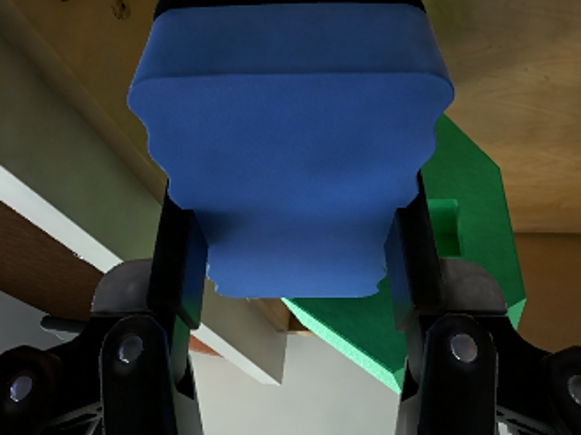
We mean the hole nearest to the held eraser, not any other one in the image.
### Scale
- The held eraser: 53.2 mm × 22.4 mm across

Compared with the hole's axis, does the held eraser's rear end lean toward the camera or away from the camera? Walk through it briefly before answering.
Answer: If it were straight, the held eraser would be seen about 26° from end-on
It's seen about 20° from end-on
Its rear end leans 26 - 20 = 6° toward the camera, so its leading end points away from the camera
=> toward
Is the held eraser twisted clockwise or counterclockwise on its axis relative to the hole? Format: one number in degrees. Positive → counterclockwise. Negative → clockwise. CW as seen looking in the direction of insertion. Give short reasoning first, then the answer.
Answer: Across its leading end, its midline runs from [232, 265] to [362, 264]
Matched to the hole, that would run from [232, 258] to [362, 272]
So it's rolled about 6° counterclockwise
=> 6
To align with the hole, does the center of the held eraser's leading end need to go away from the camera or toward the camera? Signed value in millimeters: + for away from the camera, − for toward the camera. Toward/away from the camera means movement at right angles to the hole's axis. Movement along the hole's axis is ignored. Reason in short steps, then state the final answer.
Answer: Leading end at [296, 265], hole at [388, 227]
Gap along the axis ≈ 25.0 mm
Pushed straight in, it lands at [313, 290]
Its miss has a component of 28.8 px toward the camera
Scale that way ≈ 2.47 px/mm
Offset = 28.8 / 2.47 = 11.7 mm
=> 11.7
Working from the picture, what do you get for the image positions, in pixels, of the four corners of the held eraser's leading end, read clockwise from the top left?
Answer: [234, 235], [359, 234], [366, 298], [229, 298]
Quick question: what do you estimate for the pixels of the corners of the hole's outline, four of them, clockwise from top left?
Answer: [323, 202], [457, 198], [465, 256], [319, 255]
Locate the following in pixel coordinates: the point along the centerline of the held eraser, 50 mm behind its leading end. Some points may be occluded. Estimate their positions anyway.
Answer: [294, 194]
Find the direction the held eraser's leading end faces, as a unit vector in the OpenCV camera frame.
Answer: [0.04, 0.63, 0.78]
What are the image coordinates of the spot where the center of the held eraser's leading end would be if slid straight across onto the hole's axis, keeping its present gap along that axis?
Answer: [380, 196]
